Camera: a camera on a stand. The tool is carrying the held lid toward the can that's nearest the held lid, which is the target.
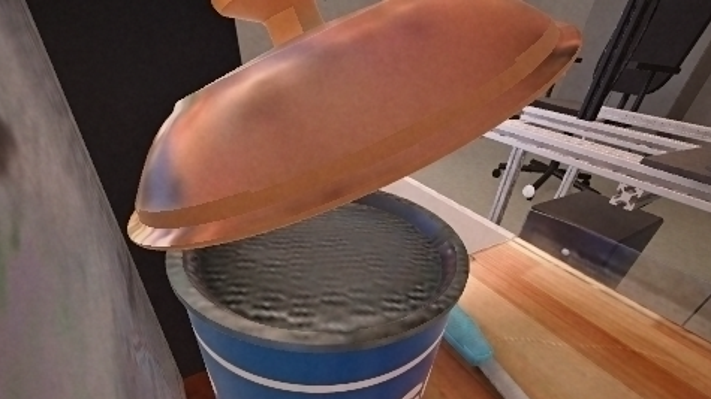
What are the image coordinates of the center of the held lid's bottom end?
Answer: x=333, y=117

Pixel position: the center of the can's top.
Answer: x=328, y=234

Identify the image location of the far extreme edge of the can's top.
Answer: x=330, y=181

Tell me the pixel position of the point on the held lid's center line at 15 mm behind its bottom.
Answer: x=297, y=30

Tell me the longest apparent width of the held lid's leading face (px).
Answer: 490 px

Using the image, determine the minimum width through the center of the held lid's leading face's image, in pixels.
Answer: 113 px

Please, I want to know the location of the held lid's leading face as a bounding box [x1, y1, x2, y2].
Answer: [132, 27, 579, 251]

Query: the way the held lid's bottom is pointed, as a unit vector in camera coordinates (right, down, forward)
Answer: [0.35, 0.73, 0.59]

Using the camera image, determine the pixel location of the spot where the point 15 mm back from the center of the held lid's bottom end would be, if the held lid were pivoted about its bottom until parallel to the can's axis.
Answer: x=336, y=24

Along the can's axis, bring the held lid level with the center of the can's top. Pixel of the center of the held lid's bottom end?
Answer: x=330, y=225

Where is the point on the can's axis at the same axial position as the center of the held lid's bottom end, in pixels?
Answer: x=331, y=121

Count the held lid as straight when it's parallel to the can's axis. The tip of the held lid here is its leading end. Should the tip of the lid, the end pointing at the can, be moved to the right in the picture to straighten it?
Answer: No

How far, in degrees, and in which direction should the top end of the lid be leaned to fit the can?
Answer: 26° to the right

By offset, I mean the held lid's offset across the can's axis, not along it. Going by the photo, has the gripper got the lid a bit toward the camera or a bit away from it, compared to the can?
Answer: A bit away from the camera, 4.2 mm.

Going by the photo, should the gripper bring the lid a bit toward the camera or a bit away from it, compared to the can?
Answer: A bit toward the camera, 4.2 mm.
